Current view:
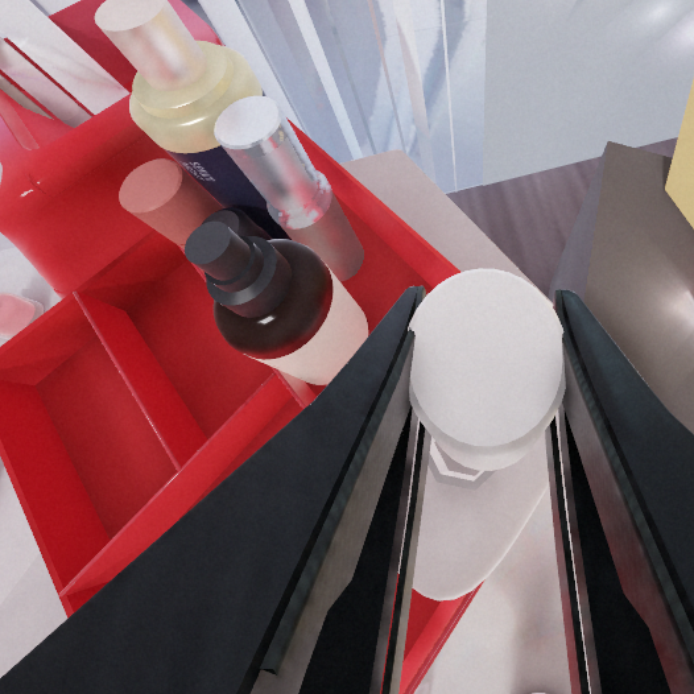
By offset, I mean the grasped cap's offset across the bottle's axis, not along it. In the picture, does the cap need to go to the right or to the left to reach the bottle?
It needs to go to the left.

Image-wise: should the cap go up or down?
Down

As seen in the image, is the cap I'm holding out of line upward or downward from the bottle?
upward

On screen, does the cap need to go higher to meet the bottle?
No

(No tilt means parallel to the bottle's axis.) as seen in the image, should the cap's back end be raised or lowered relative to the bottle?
it should be lowered.

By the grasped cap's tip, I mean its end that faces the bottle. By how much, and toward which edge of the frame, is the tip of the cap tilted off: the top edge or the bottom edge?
3° toward the bottom edge
